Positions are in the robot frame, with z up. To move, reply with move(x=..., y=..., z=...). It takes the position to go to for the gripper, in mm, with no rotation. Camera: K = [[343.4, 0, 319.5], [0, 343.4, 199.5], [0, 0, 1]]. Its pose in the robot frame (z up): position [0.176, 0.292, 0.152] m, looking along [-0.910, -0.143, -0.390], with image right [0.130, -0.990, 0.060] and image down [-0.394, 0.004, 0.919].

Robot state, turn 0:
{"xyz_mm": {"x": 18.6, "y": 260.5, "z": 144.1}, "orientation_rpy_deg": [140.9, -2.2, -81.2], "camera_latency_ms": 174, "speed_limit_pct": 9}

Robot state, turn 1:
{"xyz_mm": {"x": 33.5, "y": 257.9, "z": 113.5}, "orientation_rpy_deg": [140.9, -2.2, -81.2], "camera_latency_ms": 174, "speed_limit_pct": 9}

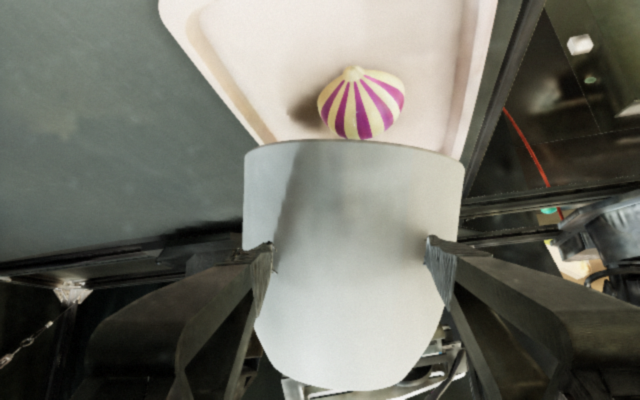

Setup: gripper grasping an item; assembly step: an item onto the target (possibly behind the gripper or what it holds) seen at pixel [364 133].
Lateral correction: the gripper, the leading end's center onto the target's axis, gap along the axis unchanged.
move(x=35.0, y=247.5, z=113.5)
